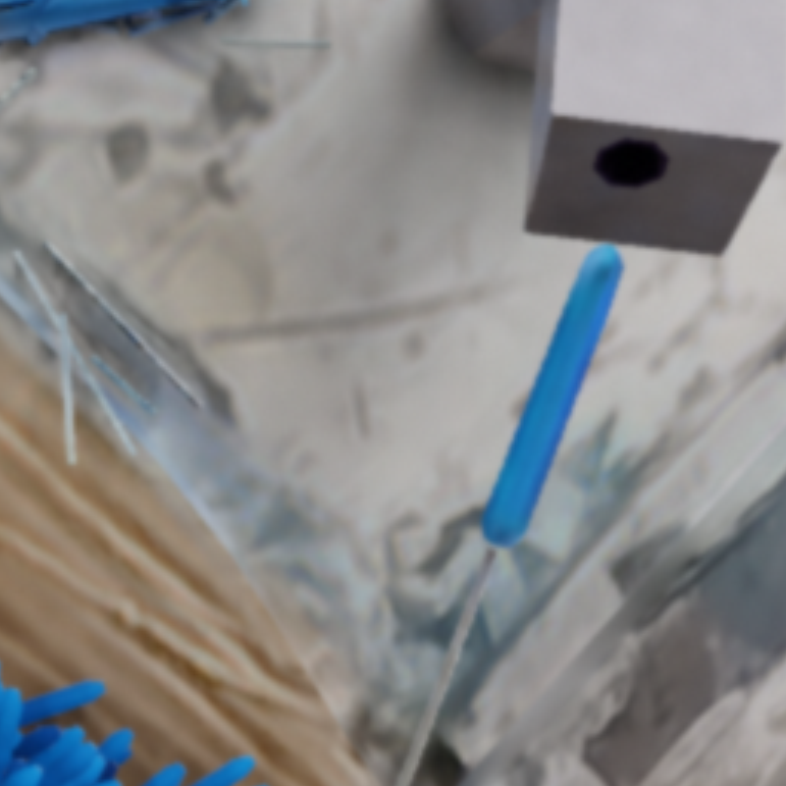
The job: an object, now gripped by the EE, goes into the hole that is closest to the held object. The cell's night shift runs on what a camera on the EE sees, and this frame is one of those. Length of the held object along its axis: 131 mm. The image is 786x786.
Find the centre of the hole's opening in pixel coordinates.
(631, 164)
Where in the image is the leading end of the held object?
(609, 250)
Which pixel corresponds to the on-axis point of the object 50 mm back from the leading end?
(480, 586)
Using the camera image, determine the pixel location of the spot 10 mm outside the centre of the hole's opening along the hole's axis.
(627, 229)
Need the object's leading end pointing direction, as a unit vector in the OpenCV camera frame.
[0.35, -0.91, 0.22]
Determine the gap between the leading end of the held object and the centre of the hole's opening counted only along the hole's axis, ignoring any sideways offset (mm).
12.1 mm
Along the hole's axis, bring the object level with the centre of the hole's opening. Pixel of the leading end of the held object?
(613, 171)
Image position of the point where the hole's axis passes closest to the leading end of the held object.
(626, 243)
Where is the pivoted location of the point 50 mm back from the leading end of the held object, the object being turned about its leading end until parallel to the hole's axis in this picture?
(589, 609)
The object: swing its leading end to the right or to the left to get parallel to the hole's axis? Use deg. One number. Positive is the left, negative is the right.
16
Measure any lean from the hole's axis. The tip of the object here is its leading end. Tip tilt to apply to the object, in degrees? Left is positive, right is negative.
+16°
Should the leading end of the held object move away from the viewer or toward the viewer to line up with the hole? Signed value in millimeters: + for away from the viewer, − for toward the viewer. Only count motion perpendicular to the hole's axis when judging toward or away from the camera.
-1.6
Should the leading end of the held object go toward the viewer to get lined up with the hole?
yes
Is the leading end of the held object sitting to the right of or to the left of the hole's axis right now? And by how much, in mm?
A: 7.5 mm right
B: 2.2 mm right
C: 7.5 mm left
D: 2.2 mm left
D
